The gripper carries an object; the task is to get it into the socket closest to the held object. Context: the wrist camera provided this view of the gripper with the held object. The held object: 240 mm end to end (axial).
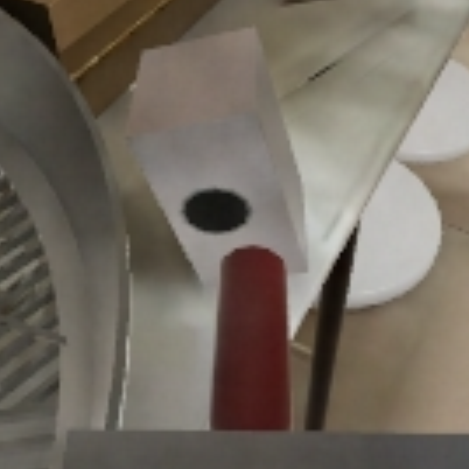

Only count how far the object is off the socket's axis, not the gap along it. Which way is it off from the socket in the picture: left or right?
Right

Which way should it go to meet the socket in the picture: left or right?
Left

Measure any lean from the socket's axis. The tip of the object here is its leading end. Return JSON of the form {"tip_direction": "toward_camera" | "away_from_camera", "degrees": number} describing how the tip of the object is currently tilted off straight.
{"tip_direction": "away_from_camera", "degrees": 4.5}

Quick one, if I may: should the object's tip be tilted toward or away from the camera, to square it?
Toward

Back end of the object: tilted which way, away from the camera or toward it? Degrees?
Toward the camera, 4.5°
